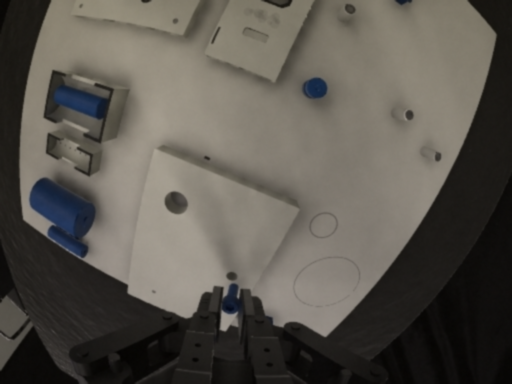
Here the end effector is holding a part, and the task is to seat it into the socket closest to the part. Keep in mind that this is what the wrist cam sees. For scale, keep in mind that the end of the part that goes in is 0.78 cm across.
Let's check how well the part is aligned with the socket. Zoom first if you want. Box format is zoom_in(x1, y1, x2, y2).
zoom_in(190, 240, 290, 340)
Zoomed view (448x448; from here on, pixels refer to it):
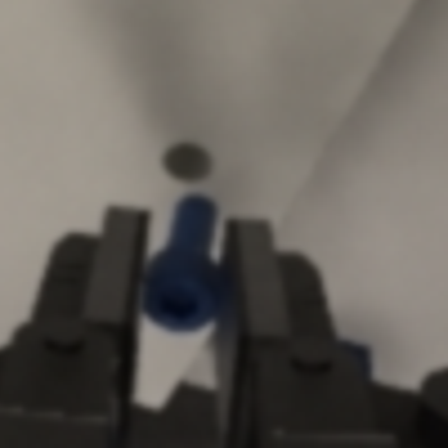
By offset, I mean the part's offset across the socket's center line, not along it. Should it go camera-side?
Yes.
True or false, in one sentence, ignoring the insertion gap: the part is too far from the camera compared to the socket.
True, it is too far from the camera.
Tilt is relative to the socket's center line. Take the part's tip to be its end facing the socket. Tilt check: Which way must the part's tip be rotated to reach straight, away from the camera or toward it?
The tip must be rotated 11° toward the camera.
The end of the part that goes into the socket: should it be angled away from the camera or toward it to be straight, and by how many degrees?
Toward the camera, 11°
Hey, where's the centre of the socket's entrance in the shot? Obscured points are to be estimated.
(188, 163)
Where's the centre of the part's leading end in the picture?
(197, 211)
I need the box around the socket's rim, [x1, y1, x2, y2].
[163, 145, 213, 182]
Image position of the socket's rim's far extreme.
(185, 181)
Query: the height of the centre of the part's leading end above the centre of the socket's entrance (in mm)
5
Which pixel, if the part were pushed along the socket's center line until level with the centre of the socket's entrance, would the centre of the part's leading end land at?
(200, 191)
